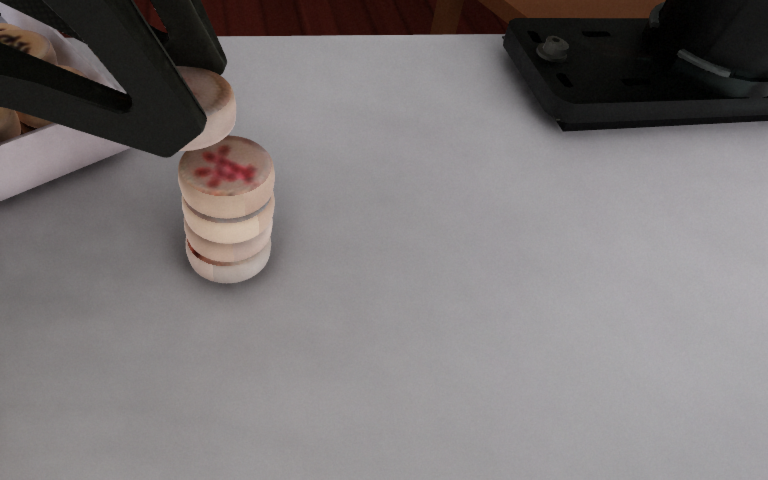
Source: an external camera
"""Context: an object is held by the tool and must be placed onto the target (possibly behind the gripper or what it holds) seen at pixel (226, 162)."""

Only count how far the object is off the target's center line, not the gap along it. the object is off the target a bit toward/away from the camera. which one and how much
away, 2.7 mm
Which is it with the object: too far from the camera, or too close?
Too far from the camera, 2.7 mm.
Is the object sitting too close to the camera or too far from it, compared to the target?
Too far
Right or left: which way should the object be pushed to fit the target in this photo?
It should be pushed to the right.
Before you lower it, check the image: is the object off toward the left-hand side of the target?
Yes
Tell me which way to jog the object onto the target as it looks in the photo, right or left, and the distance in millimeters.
Right, 9.4 millimeters
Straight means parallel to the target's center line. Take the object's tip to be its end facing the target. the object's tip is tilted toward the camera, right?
yes
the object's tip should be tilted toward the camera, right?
no
